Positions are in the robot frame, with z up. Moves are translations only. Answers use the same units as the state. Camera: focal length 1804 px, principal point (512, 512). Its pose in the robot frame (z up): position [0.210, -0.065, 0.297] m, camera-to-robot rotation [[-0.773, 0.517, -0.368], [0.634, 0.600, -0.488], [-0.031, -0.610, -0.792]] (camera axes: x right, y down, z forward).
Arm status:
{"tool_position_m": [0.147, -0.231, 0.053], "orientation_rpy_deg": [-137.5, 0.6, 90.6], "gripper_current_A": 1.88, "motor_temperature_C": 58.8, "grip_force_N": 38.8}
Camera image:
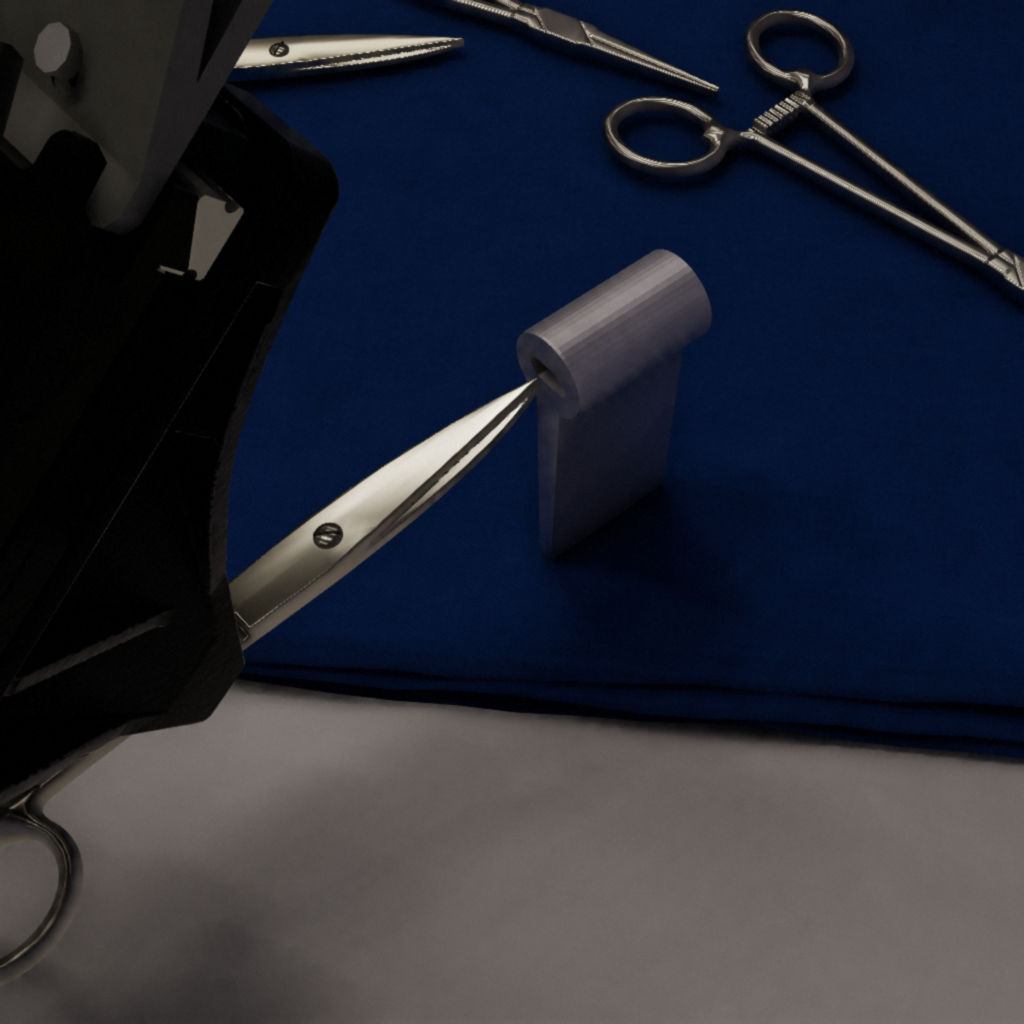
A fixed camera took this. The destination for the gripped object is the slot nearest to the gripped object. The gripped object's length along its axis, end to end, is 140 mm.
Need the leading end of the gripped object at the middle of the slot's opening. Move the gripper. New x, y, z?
[0.145, -0.231, 0.053]
